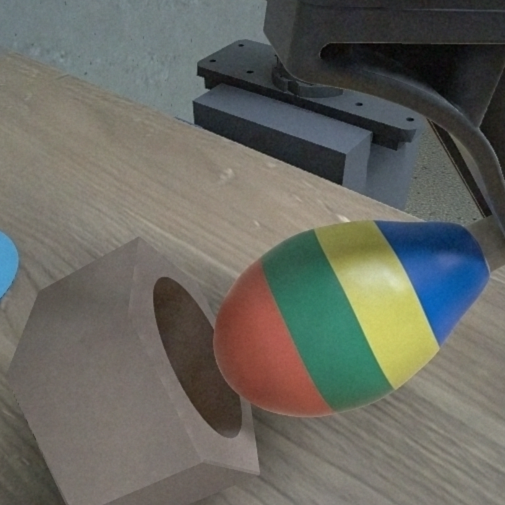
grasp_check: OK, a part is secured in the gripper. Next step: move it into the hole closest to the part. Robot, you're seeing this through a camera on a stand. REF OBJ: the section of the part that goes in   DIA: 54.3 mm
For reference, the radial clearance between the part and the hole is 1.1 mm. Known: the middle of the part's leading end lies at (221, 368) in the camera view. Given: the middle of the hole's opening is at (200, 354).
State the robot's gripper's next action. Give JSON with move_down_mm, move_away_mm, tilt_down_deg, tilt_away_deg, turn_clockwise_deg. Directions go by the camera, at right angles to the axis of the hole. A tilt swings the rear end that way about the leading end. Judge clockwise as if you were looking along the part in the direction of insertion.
{"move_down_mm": -7.2, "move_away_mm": -5.1, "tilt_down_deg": 0, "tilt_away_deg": -1, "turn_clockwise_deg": 0}
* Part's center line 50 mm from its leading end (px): (361, 302)
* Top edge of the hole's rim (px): (164, 276)
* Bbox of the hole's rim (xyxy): [152, 277, 242, 438]
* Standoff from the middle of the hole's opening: 3.0 mm
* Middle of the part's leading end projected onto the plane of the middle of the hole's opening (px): (213, 372)
